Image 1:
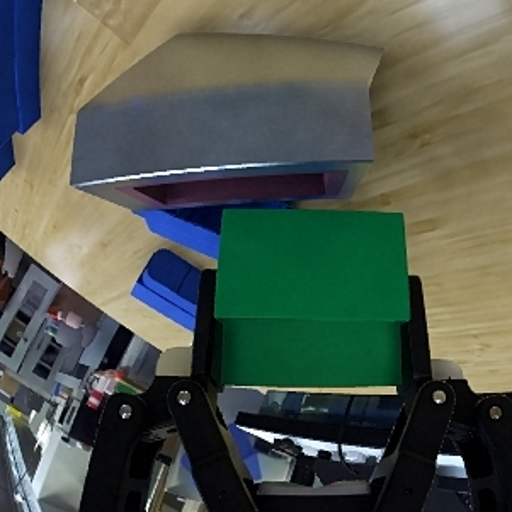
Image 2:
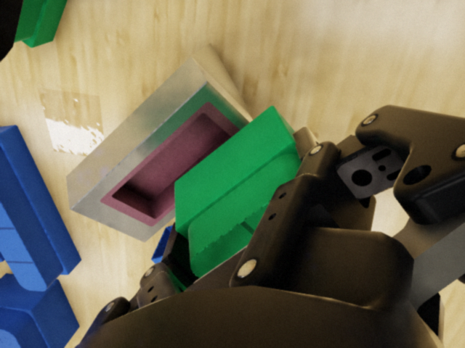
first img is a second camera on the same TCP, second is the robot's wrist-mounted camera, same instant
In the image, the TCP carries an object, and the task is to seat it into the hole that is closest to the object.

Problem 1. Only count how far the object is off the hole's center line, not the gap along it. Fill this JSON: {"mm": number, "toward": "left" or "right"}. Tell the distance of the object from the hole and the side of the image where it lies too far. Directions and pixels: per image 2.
{"mm": 30.0, "toward": "right"}
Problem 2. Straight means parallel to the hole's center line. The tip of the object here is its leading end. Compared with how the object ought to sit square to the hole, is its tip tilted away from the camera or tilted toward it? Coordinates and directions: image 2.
Away from the camera
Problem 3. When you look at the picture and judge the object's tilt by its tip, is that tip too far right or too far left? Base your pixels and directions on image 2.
The tip is too far right.
